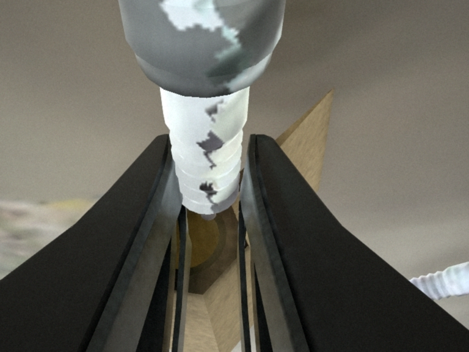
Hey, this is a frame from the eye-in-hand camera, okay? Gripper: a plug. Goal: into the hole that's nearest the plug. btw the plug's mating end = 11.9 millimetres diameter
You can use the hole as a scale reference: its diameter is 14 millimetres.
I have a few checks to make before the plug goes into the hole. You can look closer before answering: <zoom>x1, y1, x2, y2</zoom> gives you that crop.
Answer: <zoom>120, 50, 370, 300</zoom>
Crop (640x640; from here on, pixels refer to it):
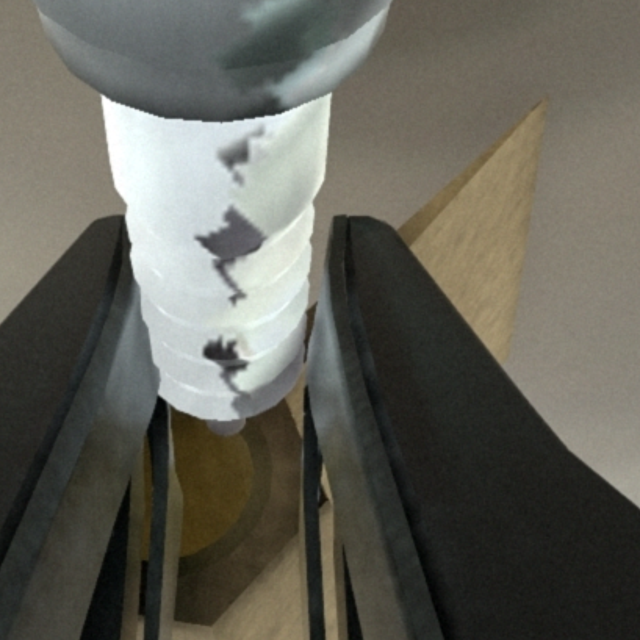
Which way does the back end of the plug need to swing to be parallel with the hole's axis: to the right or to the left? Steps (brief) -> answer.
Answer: Leading end at [225, 418]
30 mm back along its center line: [218, 137]
If it were straight, that would be at [170, 132]
The difference has a component of 44.6 px to the right
At about 18.35 px/mm, that's 44.6 / 18.35 = 2.4 mm
Its back end leans asin(2.4 / 30) = 5° that way, so its leading end points to the left
So: Left
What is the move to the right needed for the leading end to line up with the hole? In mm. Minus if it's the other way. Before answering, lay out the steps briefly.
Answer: Leading end at [225, 418], hole at [162, 476]
Gap along the axis ≈ 5.3 mm
Pushed straight in, it lands at [232, 453]
Its miss has a component of 73.9 px to the right
Scale that way ≈ 12.98 px/mm
Offset = 73.9 / 12.98 = 5.7 mm
So: -5.7
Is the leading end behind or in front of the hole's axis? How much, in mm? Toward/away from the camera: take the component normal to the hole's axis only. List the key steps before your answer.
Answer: Leading end at [225, 418], hole at [162, 476]
Gap along the axis ≈ 5.3 mm
Pushed straight in, it lands at [232, 453]
Its miss has a component of 5.0 px away from the viewer
Scale that way ≈ 11.22 px/mm
Offset = 5.0 / 11.22 = 0.4 mm
So: Behind, 0.4 mm
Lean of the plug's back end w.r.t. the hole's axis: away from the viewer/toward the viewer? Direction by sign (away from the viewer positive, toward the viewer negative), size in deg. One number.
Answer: -2
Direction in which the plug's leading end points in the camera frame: [-0.03, 0.57, 0.82]
